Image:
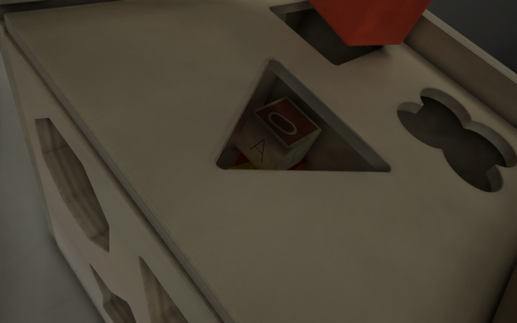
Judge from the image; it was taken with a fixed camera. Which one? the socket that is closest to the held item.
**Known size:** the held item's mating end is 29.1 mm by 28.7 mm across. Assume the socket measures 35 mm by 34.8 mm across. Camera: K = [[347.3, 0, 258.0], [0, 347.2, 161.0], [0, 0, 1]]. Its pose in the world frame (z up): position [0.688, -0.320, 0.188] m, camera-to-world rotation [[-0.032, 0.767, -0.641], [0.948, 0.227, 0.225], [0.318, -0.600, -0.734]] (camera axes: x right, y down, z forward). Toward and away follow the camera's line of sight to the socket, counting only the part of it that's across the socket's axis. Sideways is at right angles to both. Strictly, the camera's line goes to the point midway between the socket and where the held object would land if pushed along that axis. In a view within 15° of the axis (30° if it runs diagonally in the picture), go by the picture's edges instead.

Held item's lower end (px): (353, 22)
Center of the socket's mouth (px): (328, 28)
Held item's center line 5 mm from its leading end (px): (359, 10)
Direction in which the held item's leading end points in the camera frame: [-0.31, 0.60, 0.74]
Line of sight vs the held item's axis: 68°
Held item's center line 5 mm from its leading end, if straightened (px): (360, 10)
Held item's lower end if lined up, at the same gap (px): (333, 17)
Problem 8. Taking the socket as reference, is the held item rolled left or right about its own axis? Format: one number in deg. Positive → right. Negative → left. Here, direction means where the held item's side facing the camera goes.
-15
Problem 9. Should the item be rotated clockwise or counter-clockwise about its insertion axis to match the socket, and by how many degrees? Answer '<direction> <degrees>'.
counter-clockwise 15
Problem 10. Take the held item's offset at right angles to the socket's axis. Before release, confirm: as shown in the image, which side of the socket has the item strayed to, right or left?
Right
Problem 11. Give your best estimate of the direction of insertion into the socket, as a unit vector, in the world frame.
[0.00, 0.00, -1.00]
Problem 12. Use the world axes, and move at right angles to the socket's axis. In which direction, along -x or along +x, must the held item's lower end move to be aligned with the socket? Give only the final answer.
+x
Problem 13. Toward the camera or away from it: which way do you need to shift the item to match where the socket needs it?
Toward
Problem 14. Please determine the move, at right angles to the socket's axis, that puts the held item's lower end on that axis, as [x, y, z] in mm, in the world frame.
[1.5, -8.3, 0.0]
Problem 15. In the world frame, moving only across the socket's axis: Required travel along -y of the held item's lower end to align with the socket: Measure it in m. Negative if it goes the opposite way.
+0.0083
